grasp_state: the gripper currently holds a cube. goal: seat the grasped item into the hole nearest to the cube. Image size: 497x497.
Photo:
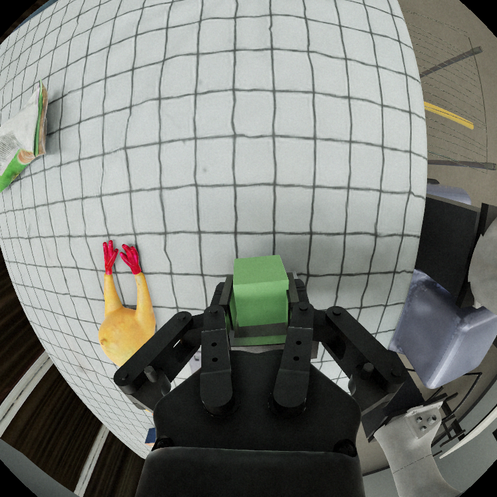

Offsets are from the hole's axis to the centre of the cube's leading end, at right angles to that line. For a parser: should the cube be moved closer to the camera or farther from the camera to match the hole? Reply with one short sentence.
It should be moved closer to the camera.
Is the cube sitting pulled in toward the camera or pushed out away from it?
Pushed out away from the camera, 4.4 mm.
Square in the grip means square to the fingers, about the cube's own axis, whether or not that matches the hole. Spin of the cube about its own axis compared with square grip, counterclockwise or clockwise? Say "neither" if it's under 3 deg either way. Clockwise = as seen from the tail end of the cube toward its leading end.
Counterclockwise
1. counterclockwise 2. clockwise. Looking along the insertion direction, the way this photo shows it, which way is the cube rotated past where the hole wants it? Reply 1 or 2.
1
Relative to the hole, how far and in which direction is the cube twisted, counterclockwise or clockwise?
It's twisted 3° counterclockwise.
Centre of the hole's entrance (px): (261, 318)
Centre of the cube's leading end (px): (261, 308)
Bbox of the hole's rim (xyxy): [233, 302, 289, 337]
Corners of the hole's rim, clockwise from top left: (238, 305), (283, 302), (289, 334), (233, 337)
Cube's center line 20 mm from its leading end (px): (260, 287)
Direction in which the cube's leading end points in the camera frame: [0.08, 0.91, 0.41]
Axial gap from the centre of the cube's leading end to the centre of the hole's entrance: 6.6 mm
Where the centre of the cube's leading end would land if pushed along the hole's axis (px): (261, 315)
